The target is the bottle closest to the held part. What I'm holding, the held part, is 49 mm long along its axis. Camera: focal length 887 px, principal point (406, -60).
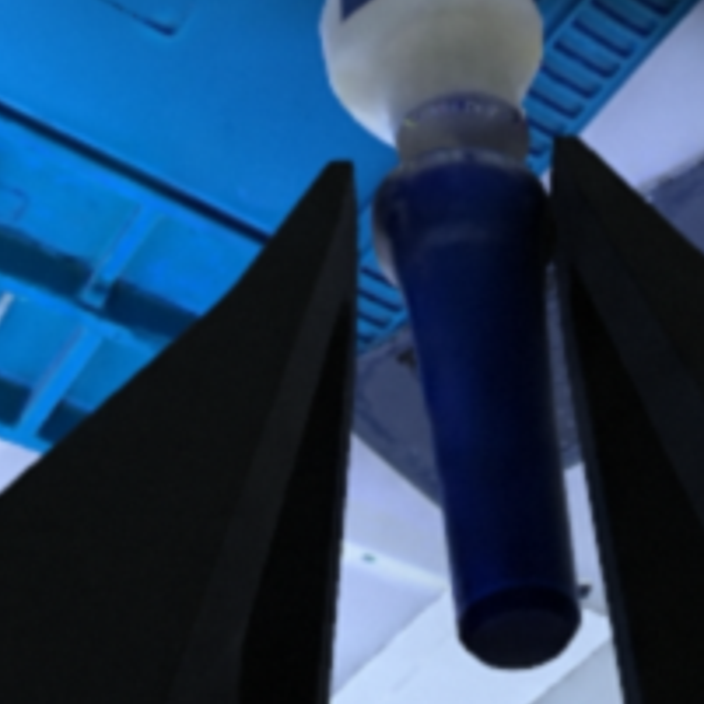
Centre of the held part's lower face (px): (459, 211)
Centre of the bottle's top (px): (462, 145)
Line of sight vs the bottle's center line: 36.8 degrees
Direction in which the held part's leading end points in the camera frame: [-0.05, -0.40, 0.91]
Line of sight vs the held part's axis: 41.1 degrees
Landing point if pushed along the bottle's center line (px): (455, 175)
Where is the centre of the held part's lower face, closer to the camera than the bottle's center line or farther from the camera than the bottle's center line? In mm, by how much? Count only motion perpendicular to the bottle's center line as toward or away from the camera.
Farther, 5 mm
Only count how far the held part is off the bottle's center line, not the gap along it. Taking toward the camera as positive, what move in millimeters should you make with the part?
5 mm
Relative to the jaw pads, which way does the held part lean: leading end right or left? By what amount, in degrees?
Left, 3.4 degrees
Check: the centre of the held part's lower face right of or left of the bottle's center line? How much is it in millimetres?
Left, 2 mm
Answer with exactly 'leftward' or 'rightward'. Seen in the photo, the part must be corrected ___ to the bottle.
rightward
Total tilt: 1.1 degrees
